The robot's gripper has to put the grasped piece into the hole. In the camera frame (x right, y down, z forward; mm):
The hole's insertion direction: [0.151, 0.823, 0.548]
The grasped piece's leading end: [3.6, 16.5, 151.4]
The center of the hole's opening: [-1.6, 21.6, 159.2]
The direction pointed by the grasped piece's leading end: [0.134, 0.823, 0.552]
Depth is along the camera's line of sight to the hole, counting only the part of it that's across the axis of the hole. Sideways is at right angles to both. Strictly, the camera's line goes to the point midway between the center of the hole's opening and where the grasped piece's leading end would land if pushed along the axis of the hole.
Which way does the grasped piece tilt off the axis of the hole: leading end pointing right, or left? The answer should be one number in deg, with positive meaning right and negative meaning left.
-1
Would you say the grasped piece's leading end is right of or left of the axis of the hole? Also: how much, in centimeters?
right, 0.59 cm
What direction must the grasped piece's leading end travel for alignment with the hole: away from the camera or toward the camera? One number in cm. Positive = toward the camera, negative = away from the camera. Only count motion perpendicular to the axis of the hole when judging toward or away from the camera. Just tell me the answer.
-0.45
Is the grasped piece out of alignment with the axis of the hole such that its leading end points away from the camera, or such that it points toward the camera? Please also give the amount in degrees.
0°
